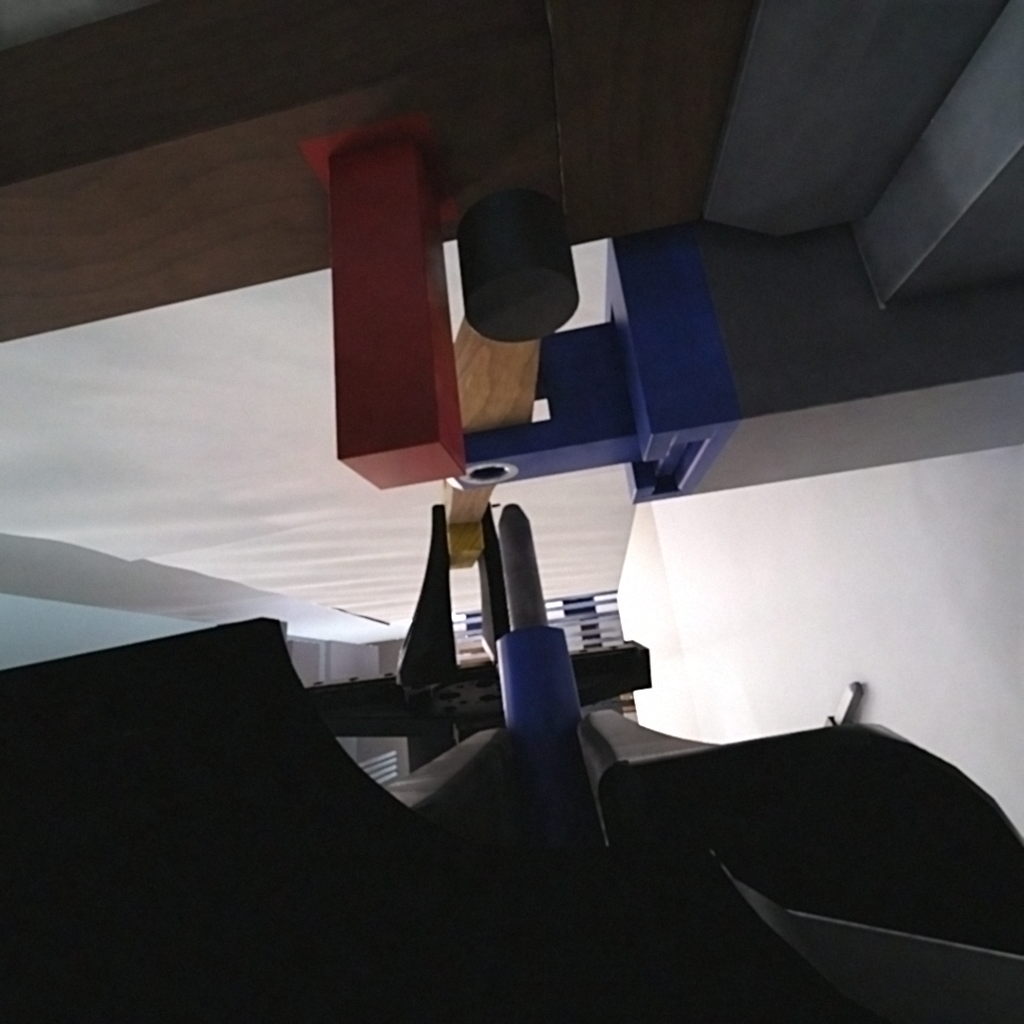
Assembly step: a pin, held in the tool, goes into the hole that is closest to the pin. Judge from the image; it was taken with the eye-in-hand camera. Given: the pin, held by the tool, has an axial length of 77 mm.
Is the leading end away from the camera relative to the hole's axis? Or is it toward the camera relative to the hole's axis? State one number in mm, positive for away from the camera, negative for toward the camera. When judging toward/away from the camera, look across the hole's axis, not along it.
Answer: -0.8
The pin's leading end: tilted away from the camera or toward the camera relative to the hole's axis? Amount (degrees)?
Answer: 20.8° away
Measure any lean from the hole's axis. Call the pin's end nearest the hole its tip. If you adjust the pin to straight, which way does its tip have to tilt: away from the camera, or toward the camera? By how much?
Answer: Toward the camera, 20.8 degrees
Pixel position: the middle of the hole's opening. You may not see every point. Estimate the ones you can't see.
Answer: x=488, y=473
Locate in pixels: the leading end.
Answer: x=511, y=507
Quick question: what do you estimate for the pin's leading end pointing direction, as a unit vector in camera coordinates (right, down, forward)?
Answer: [-0.13, -0.81, 0.58]
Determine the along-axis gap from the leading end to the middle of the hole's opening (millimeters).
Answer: 9.9
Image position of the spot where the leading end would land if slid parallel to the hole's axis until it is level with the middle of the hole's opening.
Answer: x=506, y=470
